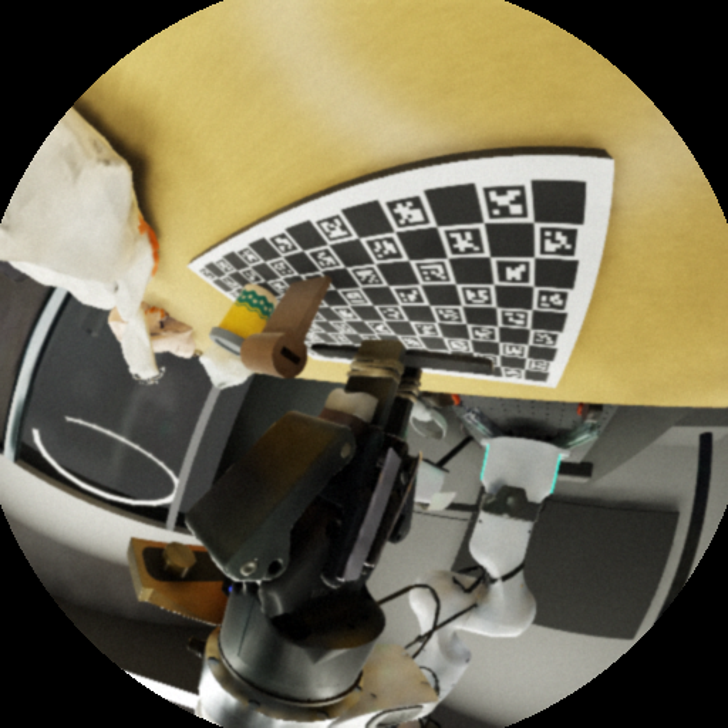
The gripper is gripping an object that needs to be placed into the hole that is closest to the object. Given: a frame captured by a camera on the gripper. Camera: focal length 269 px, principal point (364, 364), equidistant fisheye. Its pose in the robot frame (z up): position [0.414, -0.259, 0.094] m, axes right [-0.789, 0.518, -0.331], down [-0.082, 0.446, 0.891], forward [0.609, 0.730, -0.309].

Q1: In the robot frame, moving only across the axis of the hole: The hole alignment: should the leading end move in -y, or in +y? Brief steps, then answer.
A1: Move down in the image ≈ 5.0 mm, along [0.00, 0.42, 0.91]
Move away from the camera ≈ -17.9 mm, along [0.00, 0.91, -0.42]
y: 5.0 × 0.42 + -17.9 × 0.91 = -14.2 mm
So: -y
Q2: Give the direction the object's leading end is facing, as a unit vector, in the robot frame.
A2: [1.00, -0.01, -0.02]
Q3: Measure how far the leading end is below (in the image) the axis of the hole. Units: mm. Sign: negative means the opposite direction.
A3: -5.0
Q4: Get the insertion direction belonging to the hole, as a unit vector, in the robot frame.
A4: [1.00, 0.00, 0.00]
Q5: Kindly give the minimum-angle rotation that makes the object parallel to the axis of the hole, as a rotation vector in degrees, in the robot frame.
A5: [0, -1, 1]
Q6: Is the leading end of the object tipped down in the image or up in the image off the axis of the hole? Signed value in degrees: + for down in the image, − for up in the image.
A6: -1
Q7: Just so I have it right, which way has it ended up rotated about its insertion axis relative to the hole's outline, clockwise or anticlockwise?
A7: Anticlockwise
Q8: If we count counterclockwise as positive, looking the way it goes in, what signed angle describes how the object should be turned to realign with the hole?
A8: -7°
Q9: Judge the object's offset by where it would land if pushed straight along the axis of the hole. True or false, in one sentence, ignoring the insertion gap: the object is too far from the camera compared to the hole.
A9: True, it is too far from the camera.
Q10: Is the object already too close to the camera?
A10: No
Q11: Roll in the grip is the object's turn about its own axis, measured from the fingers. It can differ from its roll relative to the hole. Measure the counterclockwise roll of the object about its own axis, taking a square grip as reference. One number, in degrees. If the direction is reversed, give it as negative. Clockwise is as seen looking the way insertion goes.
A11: 6
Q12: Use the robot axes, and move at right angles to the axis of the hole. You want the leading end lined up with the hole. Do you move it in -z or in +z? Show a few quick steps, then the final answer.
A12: Move down in the image ≈ 5.0 mm, along [0.00, 0.42, 0.91]
Move away from the camera ≈ -17.9 mm, along [0.00, 0.91, -0.42]
z: 5.0 × 0.91 + -17.9 × -0.42 = 12.1 mm
So: +z
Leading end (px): (315, 349)
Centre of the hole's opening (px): (290, 355)
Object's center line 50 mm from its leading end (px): (383, 356)
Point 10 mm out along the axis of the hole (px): (301, 357)
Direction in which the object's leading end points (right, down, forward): [-0.79, -0.10, 0.61]
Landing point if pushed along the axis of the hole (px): (314, 349)
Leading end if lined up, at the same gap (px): (292, 356)
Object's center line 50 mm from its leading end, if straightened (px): (383, 354)
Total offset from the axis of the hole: 18.6 mm
